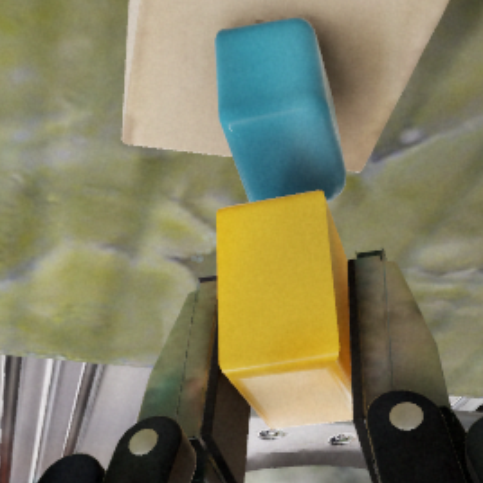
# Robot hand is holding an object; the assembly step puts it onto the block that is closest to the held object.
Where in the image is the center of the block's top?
(289, 171)
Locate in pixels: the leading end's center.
(288, 241)
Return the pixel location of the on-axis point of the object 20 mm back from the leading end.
(294, 338)
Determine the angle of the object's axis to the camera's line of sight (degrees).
60
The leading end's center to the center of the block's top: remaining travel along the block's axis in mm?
13.1 mm
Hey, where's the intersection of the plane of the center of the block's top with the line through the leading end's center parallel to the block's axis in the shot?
(282, 189)
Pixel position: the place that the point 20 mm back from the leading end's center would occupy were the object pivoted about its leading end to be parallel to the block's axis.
(298, 332)
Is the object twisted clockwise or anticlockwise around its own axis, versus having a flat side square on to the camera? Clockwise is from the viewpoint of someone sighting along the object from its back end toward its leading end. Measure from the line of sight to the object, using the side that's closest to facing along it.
Anticlockwise
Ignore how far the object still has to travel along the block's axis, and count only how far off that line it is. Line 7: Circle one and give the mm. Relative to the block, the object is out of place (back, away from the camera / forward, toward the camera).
Back, away from the camera, 5.0 mm
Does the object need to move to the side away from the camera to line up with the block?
No
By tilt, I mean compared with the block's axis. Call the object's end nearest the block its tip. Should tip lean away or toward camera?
away
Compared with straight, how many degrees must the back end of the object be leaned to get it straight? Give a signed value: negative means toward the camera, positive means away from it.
-7°
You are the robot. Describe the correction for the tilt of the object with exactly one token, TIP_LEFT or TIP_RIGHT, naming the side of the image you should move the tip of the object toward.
TIP_LEFT
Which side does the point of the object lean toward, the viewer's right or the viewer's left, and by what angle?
The viewer's right, 2°
